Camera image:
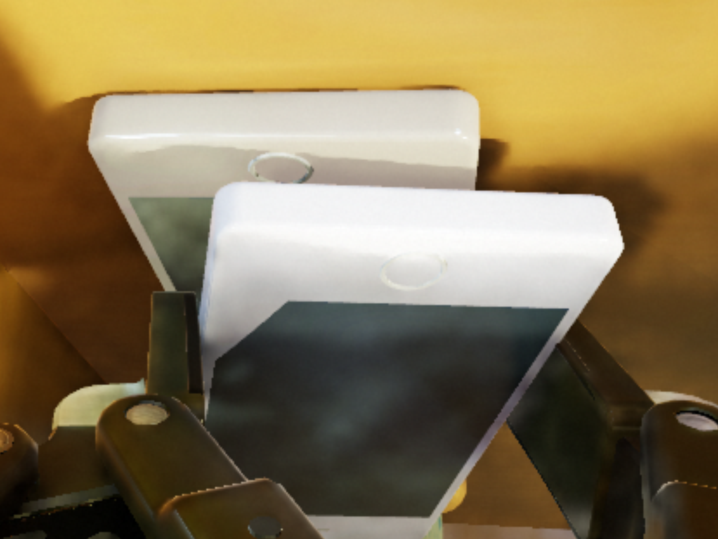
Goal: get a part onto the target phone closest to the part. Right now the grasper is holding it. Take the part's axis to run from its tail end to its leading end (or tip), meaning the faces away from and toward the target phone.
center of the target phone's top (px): (311, 301)
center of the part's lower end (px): (343, 387)
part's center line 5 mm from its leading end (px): (345, 414)
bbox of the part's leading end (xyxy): [174, 173, 619, 511]
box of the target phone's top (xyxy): [76, 138, 483, 398]
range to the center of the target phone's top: 18.4 cm
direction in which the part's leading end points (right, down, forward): [-0.01, -0.82, 0.57]
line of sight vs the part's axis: 62.2 degrees
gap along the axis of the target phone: 15.5 mm
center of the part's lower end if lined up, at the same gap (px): (306, 385)
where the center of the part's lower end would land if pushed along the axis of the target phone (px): (347, 302)

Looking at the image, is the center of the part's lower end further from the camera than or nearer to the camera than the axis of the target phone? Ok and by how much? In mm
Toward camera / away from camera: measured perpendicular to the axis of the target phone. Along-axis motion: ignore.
0.2 mm nearer

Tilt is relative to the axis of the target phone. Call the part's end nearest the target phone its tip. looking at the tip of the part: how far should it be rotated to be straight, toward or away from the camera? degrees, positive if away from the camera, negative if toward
-10.6°

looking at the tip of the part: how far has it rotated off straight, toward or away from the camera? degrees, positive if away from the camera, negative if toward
+10.6°

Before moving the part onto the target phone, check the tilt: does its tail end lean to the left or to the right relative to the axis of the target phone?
right

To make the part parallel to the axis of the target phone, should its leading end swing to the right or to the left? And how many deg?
6.4 degrees right

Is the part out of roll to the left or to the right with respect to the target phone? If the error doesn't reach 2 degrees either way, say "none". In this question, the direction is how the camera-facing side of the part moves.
right

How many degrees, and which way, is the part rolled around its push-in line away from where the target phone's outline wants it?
14.1° clockwise.
